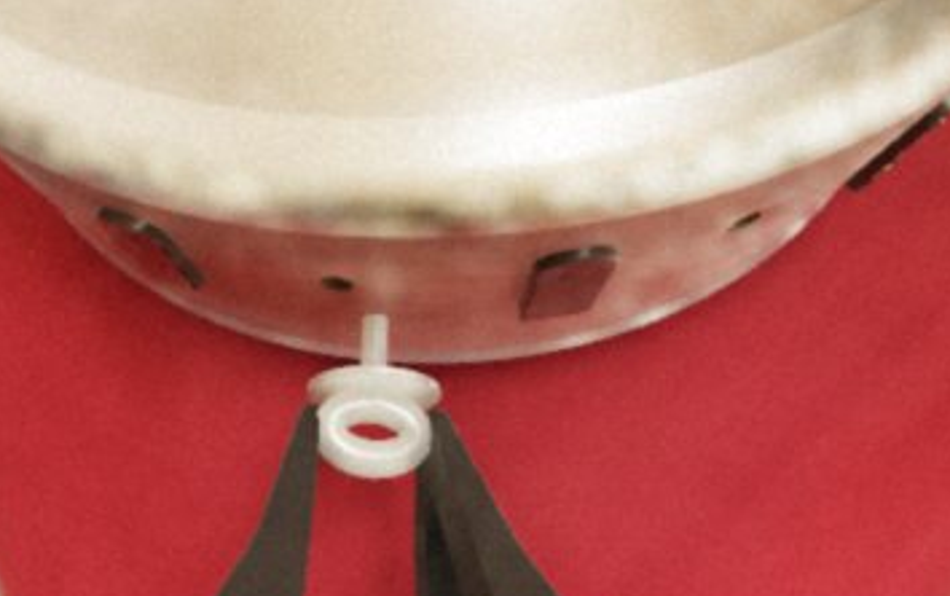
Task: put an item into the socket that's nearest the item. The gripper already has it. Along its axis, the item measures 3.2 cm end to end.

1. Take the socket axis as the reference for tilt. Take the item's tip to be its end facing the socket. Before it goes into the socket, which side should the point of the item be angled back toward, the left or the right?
It should be angled back toward the right.

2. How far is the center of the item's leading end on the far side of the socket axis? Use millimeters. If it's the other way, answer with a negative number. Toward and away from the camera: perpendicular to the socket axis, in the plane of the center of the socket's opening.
9

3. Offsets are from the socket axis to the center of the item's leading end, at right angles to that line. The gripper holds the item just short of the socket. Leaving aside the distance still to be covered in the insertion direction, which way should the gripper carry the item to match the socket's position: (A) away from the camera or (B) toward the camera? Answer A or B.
B

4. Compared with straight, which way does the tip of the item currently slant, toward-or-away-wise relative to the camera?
Away from the camera

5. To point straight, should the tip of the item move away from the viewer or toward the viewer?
toward
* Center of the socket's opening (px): (337, 284)
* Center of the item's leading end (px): (374, 319)
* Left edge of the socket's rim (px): (322, 282)
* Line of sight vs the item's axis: 66°
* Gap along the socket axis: 4 mm
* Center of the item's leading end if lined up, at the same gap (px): (334, 301)
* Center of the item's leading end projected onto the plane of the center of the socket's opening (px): (376, 303)
